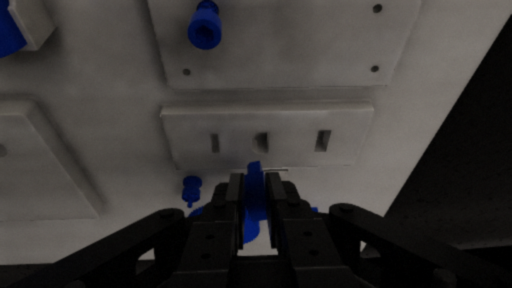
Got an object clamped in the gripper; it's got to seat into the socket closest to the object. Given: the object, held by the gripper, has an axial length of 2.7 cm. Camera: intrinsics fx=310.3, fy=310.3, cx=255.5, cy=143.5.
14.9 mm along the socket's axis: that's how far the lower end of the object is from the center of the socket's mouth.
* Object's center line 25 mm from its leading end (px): (258, 206)
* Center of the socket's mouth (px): (260, 143)
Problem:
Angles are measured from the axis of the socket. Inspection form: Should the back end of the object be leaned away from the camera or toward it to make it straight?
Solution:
The back end should be leaned 5° away from the camera.
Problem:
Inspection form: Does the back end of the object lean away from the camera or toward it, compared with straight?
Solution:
The back end leans 5° toward the camera.
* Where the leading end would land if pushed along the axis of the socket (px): (255, 152)
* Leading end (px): (256, 171)
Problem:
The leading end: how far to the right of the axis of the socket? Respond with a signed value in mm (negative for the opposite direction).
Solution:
-3.4
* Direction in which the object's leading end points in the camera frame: [-0.04, -0.68, 0.74]
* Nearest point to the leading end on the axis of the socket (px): (261, 163)
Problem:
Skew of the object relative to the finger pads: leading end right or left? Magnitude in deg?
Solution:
0°
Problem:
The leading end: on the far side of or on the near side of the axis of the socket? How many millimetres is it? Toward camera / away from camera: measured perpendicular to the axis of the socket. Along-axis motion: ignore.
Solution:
Far side, 7.4 mm
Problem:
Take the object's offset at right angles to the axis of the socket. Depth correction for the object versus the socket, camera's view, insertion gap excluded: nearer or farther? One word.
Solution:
nearer
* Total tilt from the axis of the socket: 5°
